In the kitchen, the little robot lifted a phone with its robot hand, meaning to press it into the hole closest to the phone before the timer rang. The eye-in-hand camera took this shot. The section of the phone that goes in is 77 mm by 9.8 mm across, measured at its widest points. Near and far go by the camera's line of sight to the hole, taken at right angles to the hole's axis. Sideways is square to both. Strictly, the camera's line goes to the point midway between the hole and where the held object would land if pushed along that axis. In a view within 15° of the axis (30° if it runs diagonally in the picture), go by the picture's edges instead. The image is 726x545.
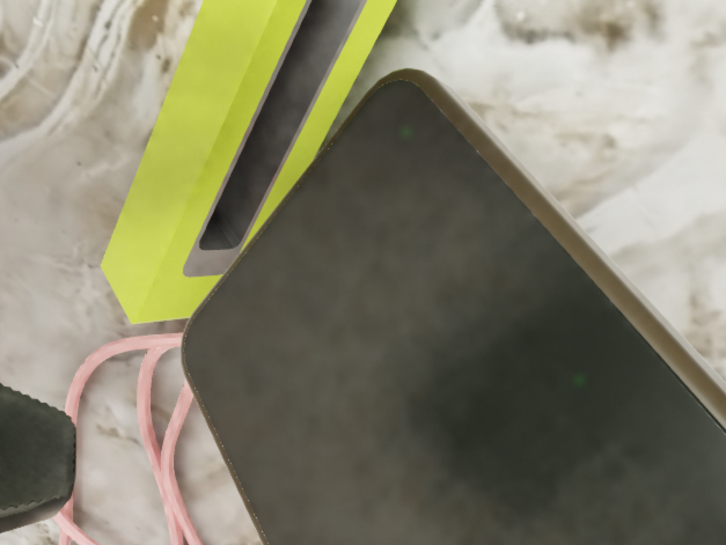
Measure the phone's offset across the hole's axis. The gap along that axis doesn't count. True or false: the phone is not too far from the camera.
False
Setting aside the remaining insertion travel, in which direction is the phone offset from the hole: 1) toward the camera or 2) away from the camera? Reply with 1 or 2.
2
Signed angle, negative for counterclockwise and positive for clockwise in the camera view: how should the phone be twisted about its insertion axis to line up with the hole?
-14.3°
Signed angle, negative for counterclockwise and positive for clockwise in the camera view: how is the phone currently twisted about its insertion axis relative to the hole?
14.3°
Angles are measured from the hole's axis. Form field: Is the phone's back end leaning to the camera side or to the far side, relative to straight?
The back end leans 4.5° to the camera side.
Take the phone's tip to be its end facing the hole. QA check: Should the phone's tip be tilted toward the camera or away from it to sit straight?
The tip should be tilted 4.5° toward the camera.
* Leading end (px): [289, 209]
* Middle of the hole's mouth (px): [286, 105]
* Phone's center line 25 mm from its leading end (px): [348, 301]
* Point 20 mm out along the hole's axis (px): [338, 169]
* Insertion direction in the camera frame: [-0.53, -0.70, 0.48]
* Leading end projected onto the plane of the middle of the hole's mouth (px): [250, 155]
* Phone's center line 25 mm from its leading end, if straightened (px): [356, 301]
